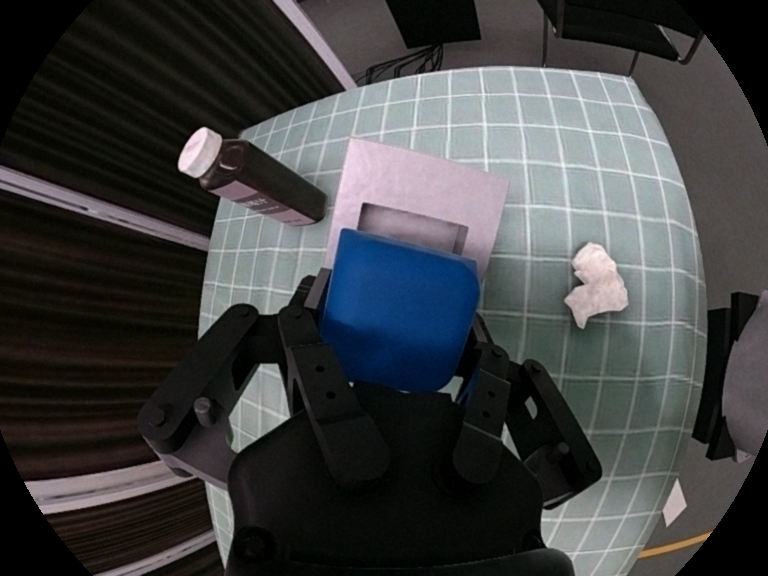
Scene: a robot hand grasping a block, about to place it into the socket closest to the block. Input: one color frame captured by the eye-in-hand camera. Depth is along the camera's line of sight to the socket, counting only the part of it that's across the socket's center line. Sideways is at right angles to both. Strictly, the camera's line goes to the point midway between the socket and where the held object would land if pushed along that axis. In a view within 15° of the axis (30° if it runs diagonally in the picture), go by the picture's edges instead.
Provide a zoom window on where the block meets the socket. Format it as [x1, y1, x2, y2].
[230, 110, 550, 430]
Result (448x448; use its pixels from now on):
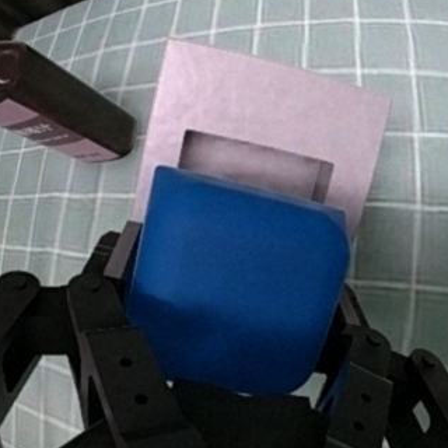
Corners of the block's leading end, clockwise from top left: [163, 165], [314, 201], [274, 341], [132, 313]
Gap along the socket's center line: 18.7 mm
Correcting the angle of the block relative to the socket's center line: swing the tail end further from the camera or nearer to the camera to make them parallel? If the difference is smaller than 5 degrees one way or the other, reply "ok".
Further
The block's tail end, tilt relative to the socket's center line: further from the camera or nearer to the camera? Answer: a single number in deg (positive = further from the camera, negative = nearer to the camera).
-8
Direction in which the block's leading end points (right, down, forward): [-0.07, -0.20, 0.98]
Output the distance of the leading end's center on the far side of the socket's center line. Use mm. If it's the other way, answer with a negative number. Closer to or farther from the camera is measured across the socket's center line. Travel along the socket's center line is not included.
5.5
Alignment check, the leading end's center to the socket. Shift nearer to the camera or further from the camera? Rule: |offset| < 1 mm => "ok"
Nearer
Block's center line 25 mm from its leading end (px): [228, 274]
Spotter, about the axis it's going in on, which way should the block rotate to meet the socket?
Counterclockwise
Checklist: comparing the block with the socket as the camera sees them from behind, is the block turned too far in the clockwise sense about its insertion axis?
Yes
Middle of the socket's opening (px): [245, 220]
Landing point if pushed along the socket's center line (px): [218, 243]
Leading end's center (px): [222, 258]
